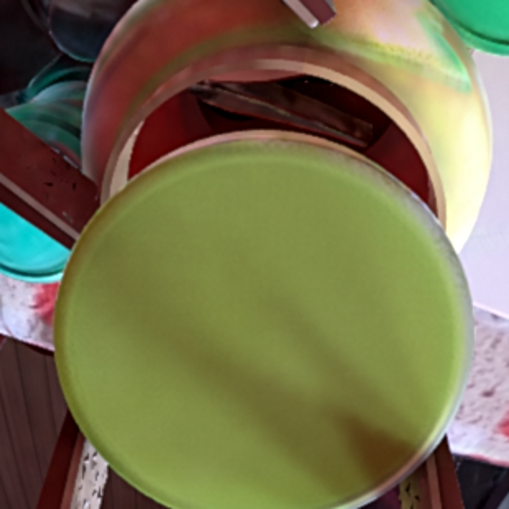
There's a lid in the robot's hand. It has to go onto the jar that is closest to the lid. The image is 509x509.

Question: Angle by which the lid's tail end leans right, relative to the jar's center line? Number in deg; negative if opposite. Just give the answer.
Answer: 3

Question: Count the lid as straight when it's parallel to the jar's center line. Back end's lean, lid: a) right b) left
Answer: a

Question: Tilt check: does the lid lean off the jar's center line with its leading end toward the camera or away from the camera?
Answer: away

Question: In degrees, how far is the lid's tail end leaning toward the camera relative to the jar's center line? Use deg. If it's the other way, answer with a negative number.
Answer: 17

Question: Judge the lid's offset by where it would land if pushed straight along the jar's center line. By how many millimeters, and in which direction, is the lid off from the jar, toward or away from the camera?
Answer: 14 mm away from the camera

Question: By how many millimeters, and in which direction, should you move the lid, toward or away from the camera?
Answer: 14 mm toward the camera

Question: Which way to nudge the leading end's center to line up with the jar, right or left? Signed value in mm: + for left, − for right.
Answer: 2

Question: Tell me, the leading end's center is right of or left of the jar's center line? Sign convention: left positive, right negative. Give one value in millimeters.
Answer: -2
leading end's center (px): (264, 330)
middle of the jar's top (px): (270, 232)
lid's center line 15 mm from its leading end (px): (263, 359)
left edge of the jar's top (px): (99, 208)
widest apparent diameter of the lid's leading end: 383 px
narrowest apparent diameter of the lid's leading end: 356 px
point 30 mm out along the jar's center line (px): (256, 313)
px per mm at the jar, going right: 4.5
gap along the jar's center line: 17 mm
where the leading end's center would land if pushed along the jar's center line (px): (270, 285)
